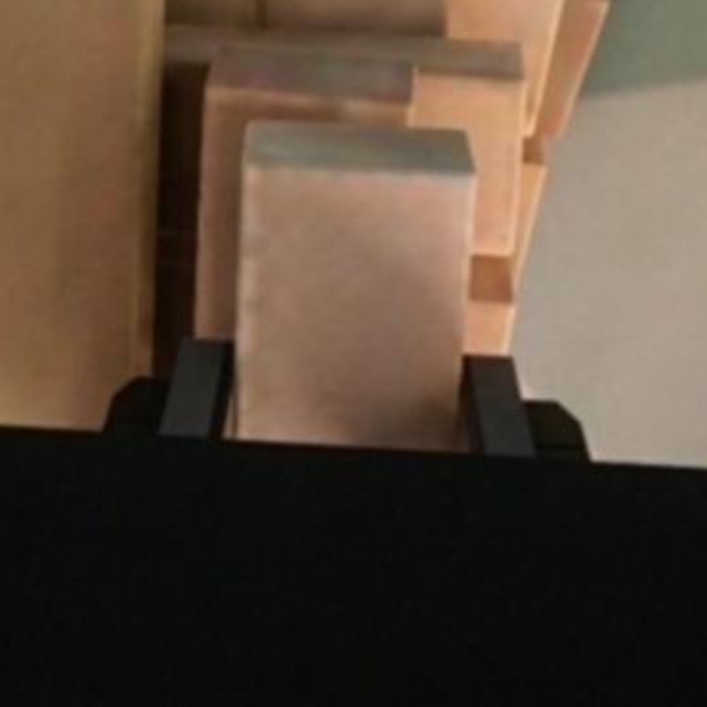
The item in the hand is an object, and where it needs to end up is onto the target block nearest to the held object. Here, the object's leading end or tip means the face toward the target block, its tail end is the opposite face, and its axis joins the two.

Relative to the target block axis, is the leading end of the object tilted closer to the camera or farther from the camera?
farther

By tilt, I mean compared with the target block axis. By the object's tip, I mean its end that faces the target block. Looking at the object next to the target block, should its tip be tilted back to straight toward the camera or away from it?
Its tip should be tilted back toward the camera.

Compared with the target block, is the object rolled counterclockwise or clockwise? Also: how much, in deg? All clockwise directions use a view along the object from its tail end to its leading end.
counterclockwise, 0.9°

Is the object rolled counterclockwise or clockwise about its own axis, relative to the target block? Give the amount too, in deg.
counterclockwise, 0.9°

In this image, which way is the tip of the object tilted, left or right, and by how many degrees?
Left, 3.2 degrees

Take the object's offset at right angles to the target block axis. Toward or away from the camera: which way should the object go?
Away from the camera

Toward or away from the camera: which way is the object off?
Toward the camera

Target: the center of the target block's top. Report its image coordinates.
[290, 371]

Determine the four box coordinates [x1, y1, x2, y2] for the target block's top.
[181, 82, 417, 627]

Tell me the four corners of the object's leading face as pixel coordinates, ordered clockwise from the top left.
[247, 117], [468, 127], [423, 689], [228, 676]

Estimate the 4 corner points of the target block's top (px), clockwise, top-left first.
[200, 82], [417, 100], [370, 627], [181, 605]

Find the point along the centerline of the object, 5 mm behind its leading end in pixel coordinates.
[340, 439]

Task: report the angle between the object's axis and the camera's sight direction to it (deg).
28.3°

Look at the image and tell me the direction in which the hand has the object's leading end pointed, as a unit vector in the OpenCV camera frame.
[0.07, -0.33, 0.94]

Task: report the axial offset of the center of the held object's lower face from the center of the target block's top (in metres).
0.010 m

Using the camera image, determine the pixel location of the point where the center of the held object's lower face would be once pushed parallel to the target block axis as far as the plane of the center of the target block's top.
[345, 375]

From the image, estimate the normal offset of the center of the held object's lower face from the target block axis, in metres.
0.007 m

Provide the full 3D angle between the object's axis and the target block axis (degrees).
5.2°
